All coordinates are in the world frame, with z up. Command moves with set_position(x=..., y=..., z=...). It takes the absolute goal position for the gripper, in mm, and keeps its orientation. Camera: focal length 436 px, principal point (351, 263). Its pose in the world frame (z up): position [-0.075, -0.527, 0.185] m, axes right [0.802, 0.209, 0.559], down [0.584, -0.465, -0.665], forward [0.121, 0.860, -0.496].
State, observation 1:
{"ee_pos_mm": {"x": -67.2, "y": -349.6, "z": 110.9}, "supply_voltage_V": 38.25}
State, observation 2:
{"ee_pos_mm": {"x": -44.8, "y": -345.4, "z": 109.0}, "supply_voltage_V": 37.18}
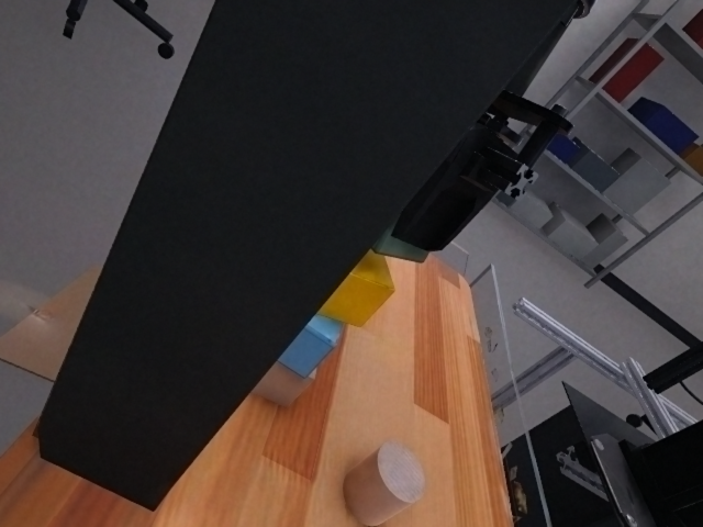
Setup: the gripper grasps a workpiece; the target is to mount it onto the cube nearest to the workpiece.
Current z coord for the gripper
109.0
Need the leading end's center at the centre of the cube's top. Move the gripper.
set_position(x=-45.7, y=-347.1, z=97.9)
